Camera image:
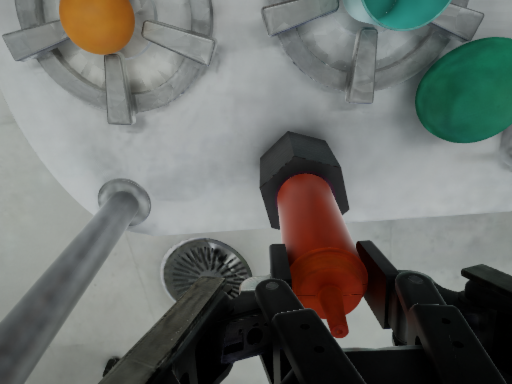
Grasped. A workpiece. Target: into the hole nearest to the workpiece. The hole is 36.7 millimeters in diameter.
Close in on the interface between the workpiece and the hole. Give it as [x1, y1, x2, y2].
[190, 120, 400, 330]
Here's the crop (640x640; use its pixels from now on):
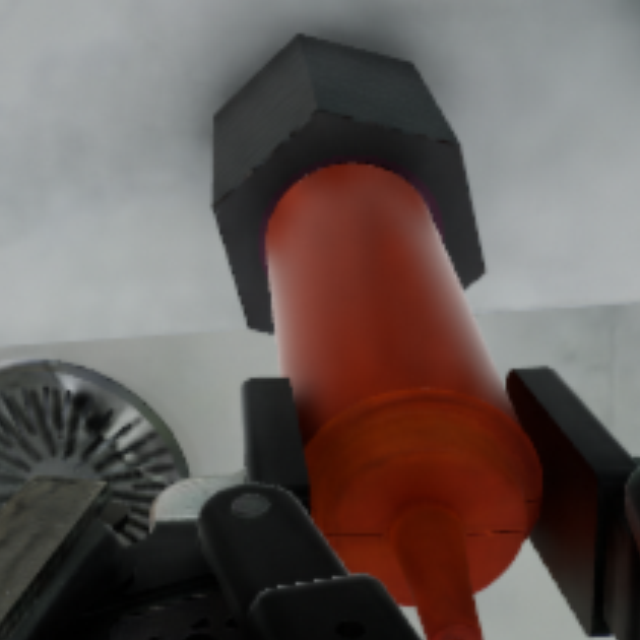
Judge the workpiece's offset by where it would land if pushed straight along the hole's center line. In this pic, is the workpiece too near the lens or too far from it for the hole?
Too near
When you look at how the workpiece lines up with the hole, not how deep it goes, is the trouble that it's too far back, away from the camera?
No
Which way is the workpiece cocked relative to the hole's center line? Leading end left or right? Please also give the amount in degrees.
0°
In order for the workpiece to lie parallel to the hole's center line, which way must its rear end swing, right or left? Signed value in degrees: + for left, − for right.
0
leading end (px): [348, 239]
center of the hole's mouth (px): [350, 241]
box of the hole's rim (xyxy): [265, 161, 436, 316]
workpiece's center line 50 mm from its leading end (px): [382, 365]
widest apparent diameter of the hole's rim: 171 px
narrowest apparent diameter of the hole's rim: 153 px
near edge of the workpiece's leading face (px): [329, 164]
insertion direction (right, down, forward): [0.02, -0.40, 0.91]
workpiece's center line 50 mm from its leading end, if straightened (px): [380, 365]
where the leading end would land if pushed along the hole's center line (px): [345, 225]
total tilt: 0°
